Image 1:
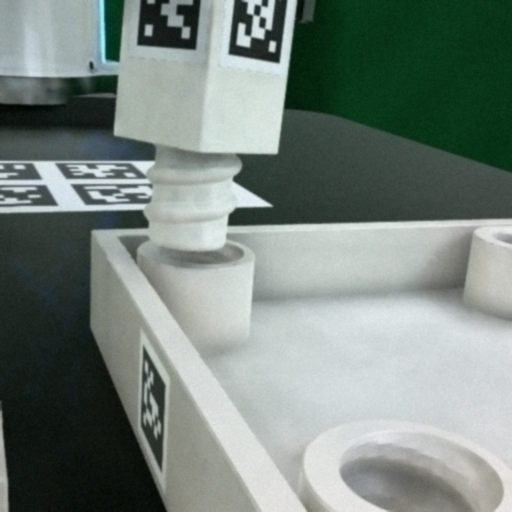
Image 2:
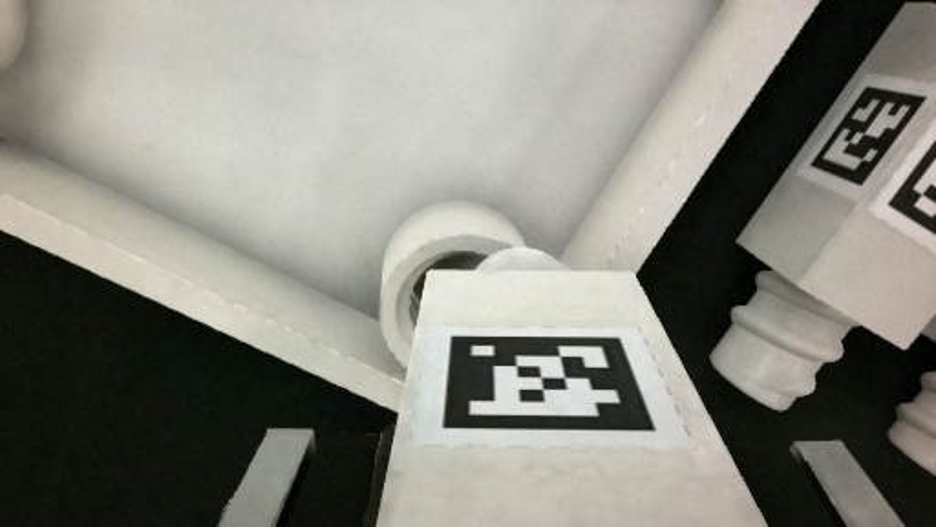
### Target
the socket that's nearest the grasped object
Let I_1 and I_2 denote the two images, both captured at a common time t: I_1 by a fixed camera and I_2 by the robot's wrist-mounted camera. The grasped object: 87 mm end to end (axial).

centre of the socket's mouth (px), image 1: (201, 251)
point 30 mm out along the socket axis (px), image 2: (473, 385)
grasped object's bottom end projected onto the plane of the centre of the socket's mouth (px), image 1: (185, 262)
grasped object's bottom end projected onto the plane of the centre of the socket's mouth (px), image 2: (515, 287)
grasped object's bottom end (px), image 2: (519, 297)
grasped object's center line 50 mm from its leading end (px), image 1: (206, 46)
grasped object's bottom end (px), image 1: (186, 243)
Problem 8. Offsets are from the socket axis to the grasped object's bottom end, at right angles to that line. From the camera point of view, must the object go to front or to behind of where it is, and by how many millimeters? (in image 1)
To behind, 11 mm
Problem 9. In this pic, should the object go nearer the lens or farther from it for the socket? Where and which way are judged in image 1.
Farther
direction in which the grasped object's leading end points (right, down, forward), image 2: [0.02, -0.34, 0.94]
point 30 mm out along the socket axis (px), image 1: (206, 143)
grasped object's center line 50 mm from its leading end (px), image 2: (538, 457)
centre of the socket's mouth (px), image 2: (460, 309)
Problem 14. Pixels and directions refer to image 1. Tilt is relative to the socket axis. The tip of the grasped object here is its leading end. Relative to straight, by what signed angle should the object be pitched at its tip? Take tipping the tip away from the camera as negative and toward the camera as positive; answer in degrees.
-5°
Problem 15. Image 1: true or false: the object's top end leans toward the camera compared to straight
false
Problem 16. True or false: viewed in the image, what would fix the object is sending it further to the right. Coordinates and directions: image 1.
True
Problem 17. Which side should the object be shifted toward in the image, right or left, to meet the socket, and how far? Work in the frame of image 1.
Right, 4 mm
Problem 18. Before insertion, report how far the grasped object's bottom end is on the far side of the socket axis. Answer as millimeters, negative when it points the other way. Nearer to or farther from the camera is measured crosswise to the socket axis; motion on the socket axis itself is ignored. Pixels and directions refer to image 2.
-1
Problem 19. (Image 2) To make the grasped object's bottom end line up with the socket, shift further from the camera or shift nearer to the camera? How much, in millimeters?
further, 1 mm
